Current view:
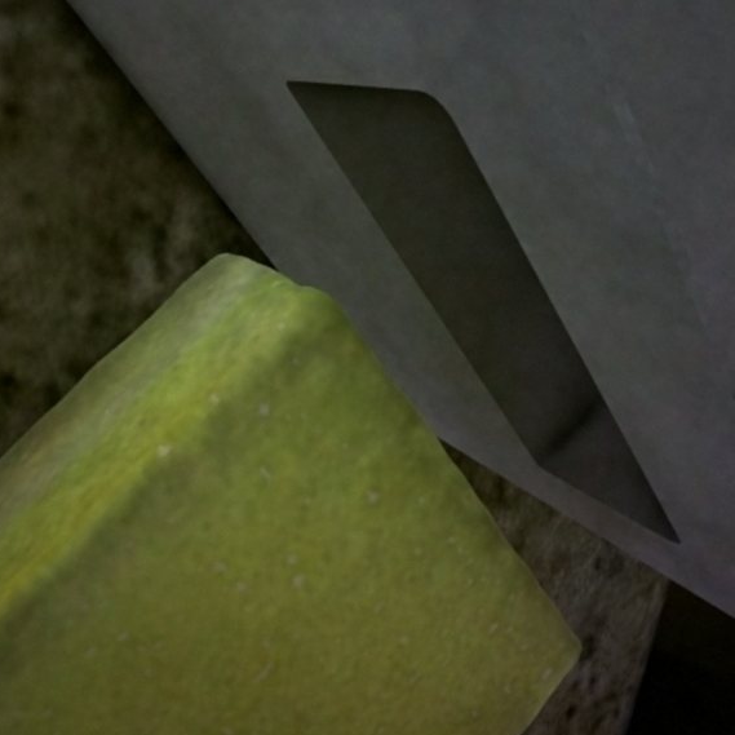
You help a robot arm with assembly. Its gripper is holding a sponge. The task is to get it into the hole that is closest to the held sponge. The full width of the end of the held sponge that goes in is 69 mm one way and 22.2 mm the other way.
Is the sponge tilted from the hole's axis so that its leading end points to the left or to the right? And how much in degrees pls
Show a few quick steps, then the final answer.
Leading end at [429, 461]
30 mm back along its center line: [250, 658]
If it were straight, that would be at [250, 658]
The difference has a component of 0.3 px to the right
At about 9.17 px/mm, that's 0.3 / 9.17 = 0.0 mm
Its rear end leans asin(0.0 / 30) = 0° that way
=> 0°

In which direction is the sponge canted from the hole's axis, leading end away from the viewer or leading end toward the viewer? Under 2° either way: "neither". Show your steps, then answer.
If it were straight, the sponge would be seen about 80° from end-on
It's seen about 80° from end-on
Its rear end leans 80 - 80 = 0°
=> neither

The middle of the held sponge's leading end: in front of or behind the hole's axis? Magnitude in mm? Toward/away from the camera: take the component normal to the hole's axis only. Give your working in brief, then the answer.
Leading end at [429, 461], hole at [503, 336]
Gap along the axis ≈ 16.9 mm
Pushed straight in, it lands at [520, 360]
Its miss has a component of 6.8 px away from the viewer
Scale that way ≈ 2.69 px/mm
Offset = 6.8 / 2.69 = 2.5 mm
=> behind, 2.5 mm

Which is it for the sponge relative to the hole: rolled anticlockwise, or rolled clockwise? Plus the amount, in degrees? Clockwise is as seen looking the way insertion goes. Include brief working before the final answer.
Across its leading end, its midline runs from [376, 428] to [491, 501]
Matched to the hole, that would run from [376, 428] to [491, 501]
So it's rolled about 0°
=> 0°
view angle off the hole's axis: 71°
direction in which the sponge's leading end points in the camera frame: [0.69, -0.70, 0.20]
